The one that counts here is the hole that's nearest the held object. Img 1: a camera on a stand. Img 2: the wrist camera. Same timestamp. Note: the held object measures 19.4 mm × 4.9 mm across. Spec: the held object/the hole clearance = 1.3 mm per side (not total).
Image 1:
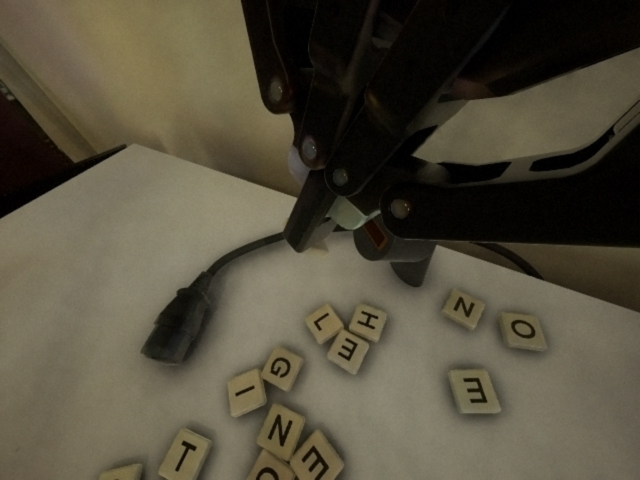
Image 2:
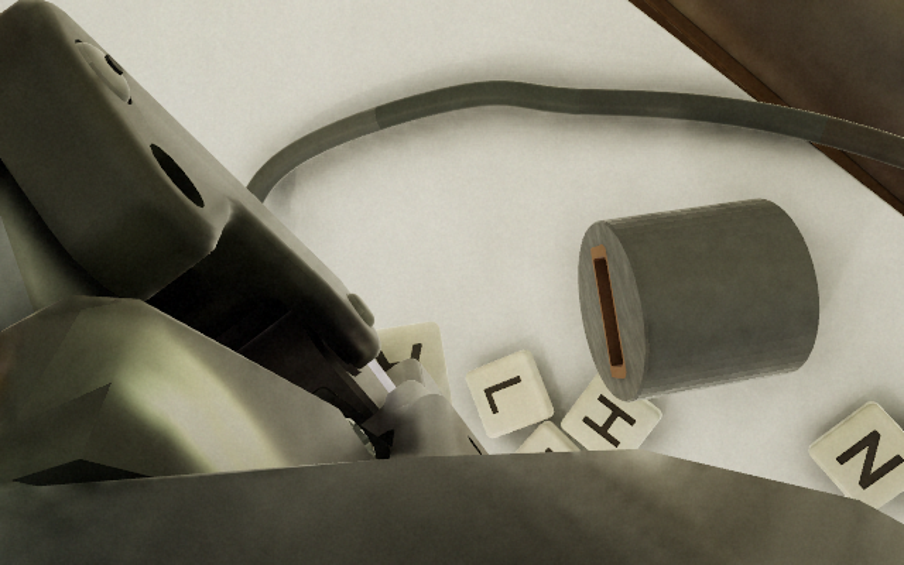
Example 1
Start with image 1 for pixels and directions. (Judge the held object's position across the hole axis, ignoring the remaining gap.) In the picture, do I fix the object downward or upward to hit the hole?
Fix it upward in the picture.
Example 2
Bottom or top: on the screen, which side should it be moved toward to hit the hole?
top
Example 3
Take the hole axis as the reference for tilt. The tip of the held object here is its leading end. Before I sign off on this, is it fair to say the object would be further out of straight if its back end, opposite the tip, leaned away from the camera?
No
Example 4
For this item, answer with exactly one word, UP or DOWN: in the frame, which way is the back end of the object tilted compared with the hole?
UP
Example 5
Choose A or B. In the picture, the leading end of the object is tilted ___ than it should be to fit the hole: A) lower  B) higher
A
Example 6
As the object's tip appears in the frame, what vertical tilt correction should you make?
Tip tilted up
